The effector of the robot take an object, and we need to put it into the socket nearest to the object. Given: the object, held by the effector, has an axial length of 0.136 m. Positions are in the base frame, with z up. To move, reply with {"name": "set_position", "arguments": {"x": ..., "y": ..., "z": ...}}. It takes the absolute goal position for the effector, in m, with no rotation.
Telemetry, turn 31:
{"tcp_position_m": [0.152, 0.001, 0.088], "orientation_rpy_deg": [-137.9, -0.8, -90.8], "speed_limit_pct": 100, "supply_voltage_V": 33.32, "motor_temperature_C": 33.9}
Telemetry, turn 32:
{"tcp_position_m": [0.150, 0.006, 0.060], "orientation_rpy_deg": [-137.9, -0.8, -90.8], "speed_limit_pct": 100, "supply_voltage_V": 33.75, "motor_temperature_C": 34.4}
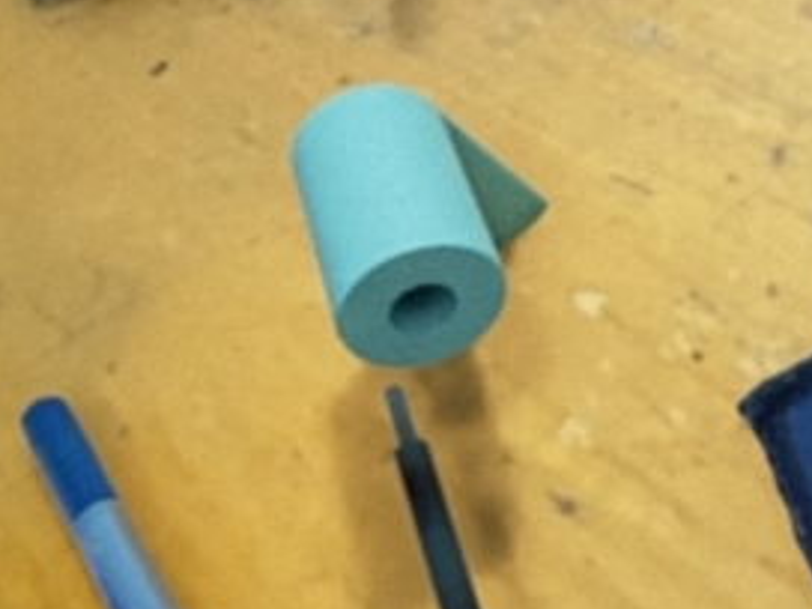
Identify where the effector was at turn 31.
[0.152, 0.001, 0.088]
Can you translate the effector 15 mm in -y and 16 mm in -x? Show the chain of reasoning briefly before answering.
Now at [0.150, 0.006, 0.060]
Move by [-0.016, -0.015, 0.000]
x: 0.150 - 0.016 = 0.134
y: 0.006 - 0.015 = -0.009
z: 0.060 + 0.000 = 0.060
So: {"name": "set_position", "arguments": {"x": 0.134, "y": -0.009, "z": 0.060}}
